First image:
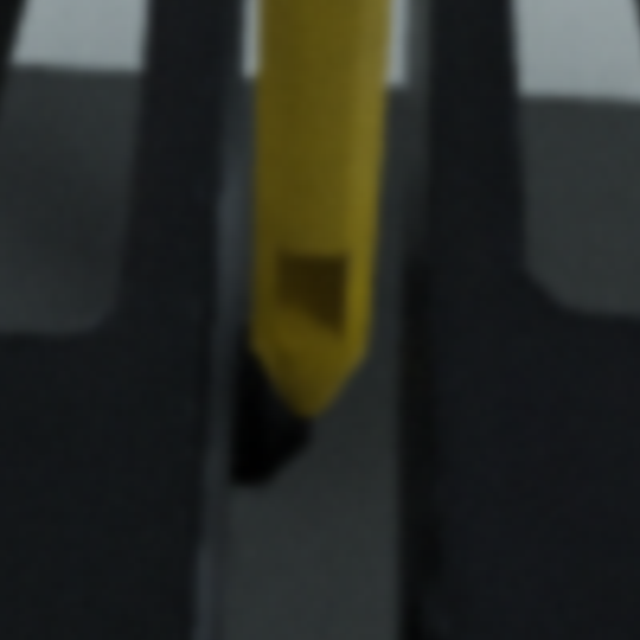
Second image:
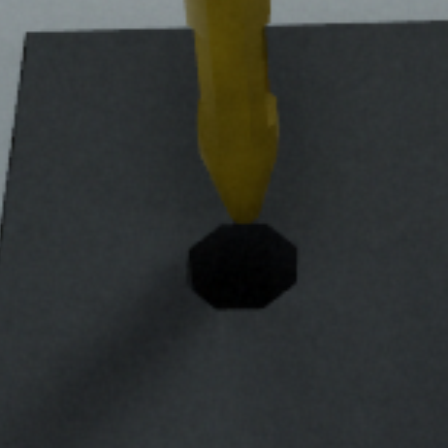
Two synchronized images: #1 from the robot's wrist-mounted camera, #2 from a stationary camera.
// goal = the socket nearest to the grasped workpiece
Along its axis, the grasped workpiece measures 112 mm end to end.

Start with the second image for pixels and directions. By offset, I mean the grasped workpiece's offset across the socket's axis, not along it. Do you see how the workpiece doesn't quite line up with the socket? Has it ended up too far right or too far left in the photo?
It's ended up too far right.
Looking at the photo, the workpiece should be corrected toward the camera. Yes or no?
Yes
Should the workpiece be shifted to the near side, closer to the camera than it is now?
Yes
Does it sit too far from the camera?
Yes.
